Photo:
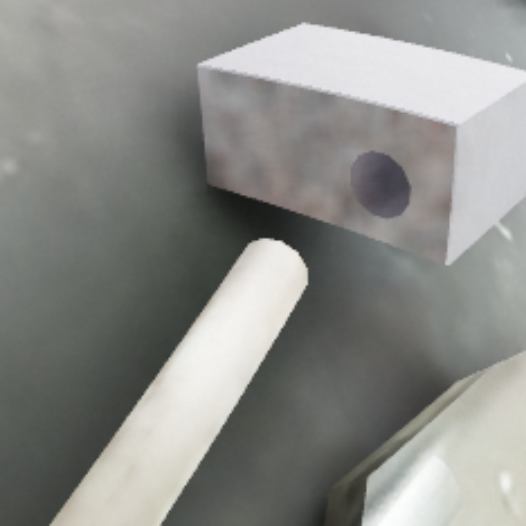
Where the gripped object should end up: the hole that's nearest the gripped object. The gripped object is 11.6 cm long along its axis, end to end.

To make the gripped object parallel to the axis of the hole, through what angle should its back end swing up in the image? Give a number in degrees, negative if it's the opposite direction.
15.2

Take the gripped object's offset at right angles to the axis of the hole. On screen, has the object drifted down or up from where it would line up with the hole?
Down

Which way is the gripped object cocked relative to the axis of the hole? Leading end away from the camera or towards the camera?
Away

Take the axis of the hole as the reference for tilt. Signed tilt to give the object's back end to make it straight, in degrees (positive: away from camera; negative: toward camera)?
+4.4°

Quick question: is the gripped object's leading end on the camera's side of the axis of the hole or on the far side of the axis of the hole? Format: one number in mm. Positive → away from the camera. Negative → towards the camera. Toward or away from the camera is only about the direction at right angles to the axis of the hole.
4.1

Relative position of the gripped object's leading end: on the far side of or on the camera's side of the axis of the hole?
Far side

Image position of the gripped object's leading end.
(278, 263)

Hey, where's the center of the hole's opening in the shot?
(379, 185)

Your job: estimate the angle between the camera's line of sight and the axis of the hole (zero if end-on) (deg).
36.3

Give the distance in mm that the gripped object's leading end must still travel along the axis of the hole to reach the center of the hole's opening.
25.6 mm

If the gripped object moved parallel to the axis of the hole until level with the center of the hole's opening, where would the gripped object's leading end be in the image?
(367, 202)

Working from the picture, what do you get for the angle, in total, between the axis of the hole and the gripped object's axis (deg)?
15.8
